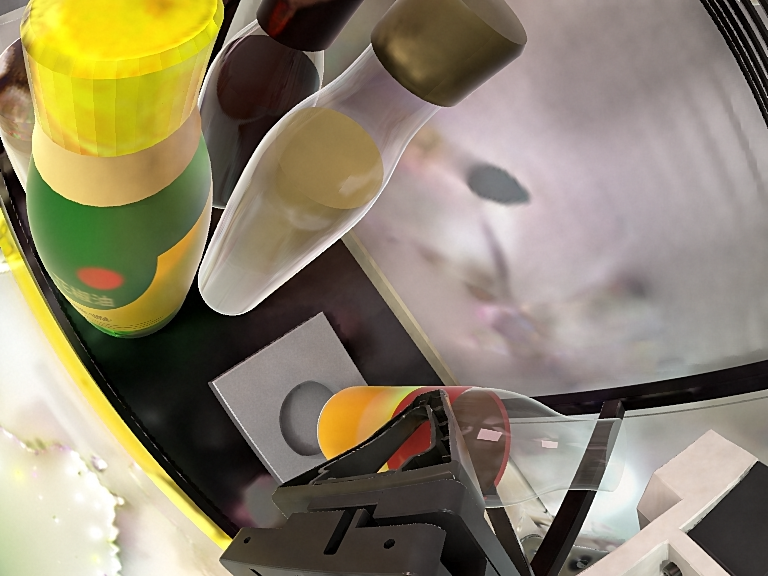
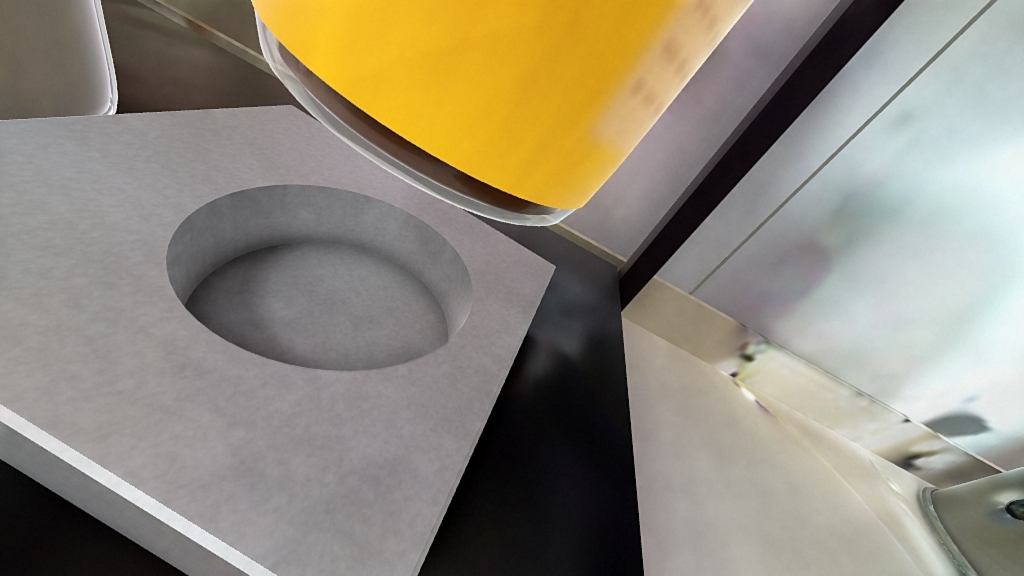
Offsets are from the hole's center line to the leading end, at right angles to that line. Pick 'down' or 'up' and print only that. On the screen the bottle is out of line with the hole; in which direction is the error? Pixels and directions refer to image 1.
down

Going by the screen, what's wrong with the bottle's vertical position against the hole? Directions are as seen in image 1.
It's low

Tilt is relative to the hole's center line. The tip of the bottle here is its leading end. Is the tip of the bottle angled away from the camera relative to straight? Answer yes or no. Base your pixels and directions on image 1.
no

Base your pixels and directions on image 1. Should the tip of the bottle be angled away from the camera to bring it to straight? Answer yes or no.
yes

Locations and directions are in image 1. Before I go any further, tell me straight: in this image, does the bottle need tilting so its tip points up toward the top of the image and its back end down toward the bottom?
No

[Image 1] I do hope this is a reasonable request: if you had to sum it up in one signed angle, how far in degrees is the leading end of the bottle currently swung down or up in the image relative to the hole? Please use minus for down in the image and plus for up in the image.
+2°

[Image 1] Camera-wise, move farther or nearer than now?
Nearer

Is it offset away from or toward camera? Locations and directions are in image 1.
Away
